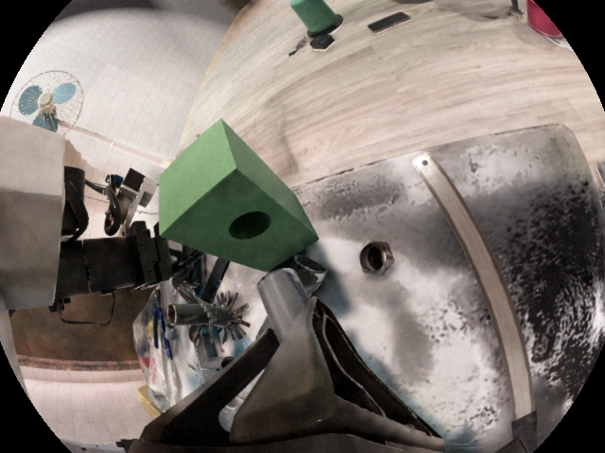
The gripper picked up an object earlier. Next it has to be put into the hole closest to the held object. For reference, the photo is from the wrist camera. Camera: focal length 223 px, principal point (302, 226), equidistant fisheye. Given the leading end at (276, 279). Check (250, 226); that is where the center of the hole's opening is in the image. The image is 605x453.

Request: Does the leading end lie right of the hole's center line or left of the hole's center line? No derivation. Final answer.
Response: right
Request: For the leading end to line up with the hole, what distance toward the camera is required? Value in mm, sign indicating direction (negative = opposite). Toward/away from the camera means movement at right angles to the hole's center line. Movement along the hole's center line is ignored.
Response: 0.7
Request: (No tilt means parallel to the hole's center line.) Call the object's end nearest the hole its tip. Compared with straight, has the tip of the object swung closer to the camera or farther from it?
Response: farther
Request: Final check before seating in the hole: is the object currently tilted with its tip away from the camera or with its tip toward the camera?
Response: It is tilted with its tip 7° away from the camera.
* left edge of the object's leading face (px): (256, 286)
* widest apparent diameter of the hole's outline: 44 px
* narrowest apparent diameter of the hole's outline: 25 px
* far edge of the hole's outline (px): (254, 237)
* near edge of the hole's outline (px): (245, 213)
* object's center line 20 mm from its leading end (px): (291, 312)
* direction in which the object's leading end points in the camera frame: [-0.41, -0.70, 0.58]
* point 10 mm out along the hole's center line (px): (255, 240)
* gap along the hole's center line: 36.1 mm
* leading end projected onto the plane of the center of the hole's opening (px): (255, 225)
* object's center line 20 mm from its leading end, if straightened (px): (290, 314)
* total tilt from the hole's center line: 8 degrees
